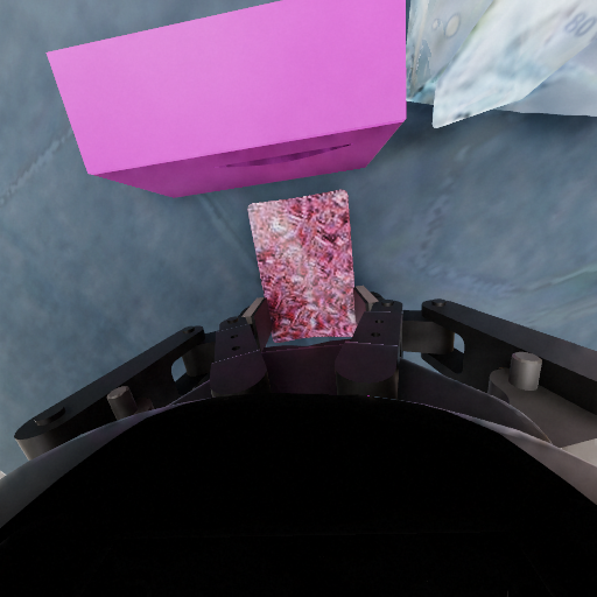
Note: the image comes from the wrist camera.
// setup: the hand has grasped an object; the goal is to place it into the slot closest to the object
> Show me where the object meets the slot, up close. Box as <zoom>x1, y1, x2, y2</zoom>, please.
<zoom>150, 40, 500, 390</zoom>
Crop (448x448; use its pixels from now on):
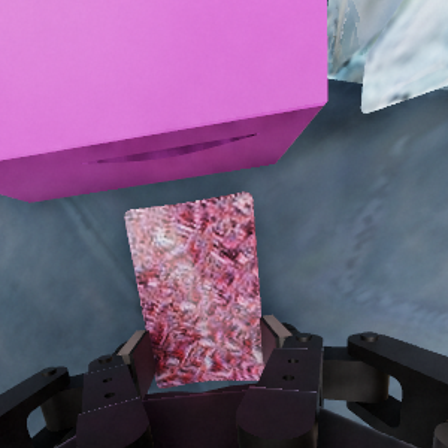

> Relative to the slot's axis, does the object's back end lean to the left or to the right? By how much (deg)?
Right, 1 deg

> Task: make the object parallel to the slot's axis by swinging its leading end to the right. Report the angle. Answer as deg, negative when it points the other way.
1

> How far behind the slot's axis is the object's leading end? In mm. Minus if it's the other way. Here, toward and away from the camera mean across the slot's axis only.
27.6

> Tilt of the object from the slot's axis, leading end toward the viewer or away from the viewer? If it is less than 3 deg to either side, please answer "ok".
ok
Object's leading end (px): (186, 201)
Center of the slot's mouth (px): (169, 153)
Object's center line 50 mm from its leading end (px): (201, 312)
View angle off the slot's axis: 73 deg
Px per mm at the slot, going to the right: 3.0

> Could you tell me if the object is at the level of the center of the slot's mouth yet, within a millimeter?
No
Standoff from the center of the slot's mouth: 10.9 mm
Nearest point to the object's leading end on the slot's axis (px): (174, 188)
